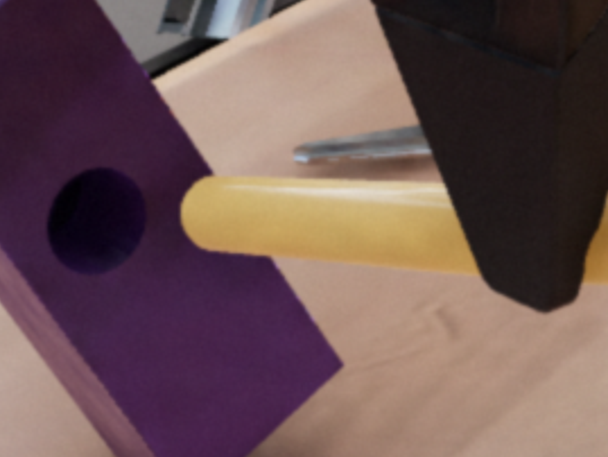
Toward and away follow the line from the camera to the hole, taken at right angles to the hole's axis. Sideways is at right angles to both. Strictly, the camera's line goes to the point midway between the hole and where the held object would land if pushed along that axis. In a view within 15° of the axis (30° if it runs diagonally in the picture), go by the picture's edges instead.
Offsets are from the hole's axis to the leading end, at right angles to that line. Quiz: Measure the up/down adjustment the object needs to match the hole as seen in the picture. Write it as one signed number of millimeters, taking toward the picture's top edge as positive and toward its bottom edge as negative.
-7 mm

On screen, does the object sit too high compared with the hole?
Yes

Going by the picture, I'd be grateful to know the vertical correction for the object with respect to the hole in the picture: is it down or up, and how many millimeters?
Down, 7 mm

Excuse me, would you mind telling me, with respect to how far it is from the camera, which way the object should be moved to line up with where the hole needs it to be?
Nearer the camera

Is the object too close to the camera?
No.

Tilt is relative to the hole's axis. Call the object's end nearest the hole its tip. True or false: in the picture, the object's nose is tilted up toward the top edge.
False
